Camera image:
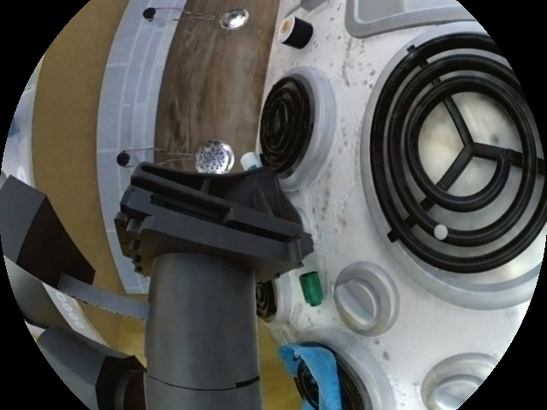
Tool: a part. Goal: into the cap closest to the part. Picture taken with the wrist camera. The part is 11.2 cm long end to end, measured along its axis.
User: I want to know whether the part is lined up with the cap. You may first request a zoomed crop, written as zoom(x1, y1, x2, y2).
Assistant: zoom(230, 220, 330, 320)
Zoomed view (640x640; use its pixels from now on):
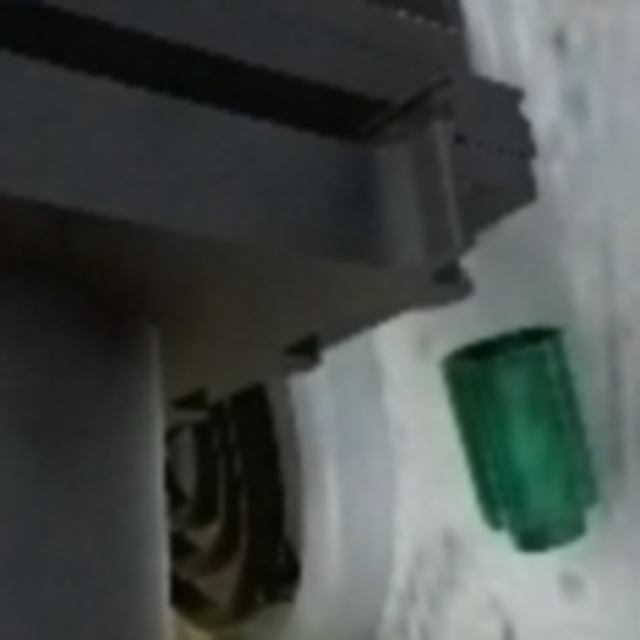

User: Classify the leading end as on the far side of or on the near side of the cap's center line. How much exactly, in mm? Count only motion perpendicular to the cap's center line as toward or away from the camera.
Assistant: Hard to tell from this view: probably between 9.0 mm to the near side and 7.0 mm to the far side. I'd look again from closer, or from another side.

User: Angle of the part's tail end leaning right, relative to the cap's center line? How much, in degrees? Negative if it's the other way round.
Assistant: -11.8

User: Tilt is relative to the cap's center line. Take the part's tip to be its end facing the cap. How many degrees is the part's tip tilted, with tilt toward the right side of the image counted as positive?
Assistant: 11.8°

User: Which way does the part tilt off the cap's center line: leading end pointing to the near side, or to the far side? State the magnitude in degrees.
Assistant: near side, 8.3°

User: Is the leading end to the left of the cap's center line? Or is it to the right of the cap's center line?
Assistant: left

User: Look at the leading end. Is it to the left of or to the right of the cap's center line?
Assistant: left
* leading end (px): [464, 299]
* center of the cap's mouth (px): [502, 344]
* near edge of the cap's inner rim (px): [506, 354]
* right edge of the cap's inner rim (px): [556, 329]
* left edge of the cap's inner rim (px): [448, 358]
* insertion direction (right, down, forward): [0.24, 0.95, -0.21]
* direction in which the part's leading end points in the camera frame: [0.41, 0.84, -0.36]
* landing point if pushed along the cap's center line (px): [479, 359]
